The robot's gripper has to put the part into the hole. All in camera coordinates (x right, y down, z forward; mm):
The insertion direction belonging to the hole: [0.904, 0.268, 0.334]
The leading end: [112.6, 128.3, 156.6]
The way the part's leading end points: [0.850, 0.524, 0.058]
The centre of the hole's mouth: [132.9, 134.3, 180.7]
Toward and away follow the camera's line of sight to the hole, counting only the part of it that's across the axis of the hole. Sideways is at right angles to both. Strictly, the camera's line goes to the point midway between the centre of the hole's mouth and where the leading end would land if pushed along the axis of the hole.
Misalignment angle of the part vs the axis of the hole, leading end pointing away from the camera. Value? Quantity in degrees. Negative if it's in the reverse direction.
-2
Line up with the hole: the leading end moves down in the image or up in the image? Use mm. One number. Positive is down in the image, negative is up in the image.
-10
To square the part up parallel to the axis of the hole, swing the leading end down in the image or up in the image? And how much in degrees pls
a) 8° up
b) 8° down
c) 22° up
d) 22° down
c
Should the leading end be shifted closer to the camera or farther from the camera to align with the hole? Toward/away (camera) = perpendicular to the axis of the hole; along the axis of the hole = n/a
farther
